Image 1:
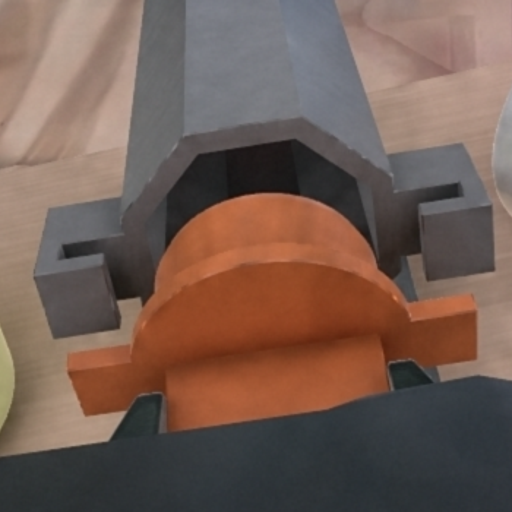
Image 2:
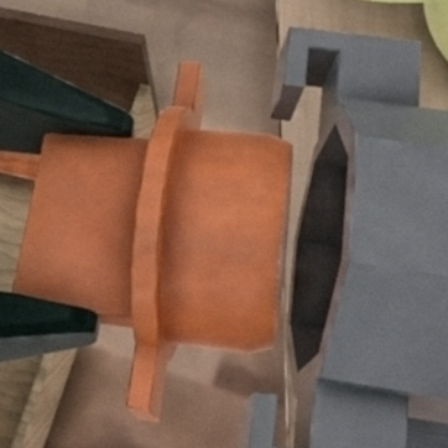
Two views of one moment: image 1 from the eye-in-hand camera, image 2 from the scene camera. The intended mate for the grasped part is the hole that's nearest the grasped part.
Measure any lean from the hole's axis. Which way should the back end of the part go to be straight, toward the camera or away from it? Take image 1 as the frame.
Toward the camera, by 10.3°.
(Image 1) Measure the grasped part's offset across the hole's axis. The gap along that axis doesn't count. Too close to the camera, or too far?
Too far.
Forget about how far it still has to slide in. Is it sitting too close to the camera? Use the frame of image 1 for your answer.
No
